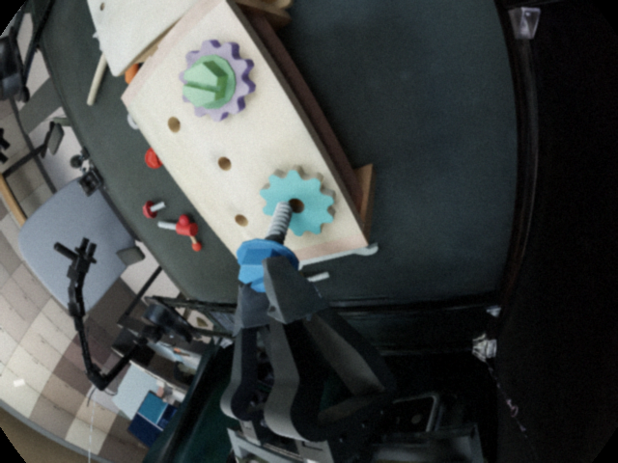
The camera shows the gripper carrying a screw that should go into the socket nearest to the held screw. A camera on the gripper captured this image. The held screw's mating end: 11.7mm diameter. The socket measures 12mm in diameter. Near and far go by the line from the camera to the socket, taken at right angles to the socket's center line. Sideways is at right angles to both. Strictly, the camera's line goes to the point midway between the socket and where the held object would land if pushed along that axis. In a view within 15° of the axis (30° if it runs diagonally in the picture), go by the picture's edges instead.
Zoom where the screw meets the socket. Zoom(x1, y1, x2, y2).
zoom(230, 160, 330, 260)
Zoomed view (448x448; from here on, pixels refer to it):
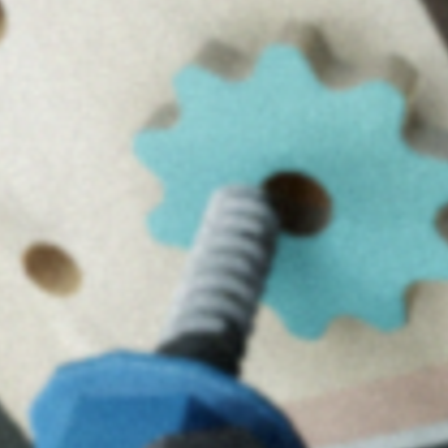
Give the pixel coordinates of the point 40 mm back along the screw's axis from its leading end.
[175, 413]
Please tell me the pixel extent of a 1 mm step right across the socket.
6.7
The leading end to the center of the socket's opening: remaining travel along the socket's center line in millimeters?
4.3 mm
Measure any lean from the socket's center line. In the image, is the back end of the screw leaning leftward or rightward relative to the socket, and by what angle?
Rightward, 7.8°
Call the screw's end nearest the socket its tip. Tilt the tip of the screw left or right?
Right
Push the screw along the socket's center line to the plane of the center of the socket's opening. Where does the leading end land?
[253, 194]
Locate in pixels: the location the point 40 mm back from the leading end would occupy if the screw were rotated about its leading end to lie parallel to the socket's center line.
[137, 391]
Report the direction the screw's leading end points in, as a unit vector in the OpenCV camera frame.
[0.14, -0.70, 0.70]
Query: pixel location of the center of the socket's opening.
[294, 205]
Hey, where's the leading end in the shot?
[243, 209]
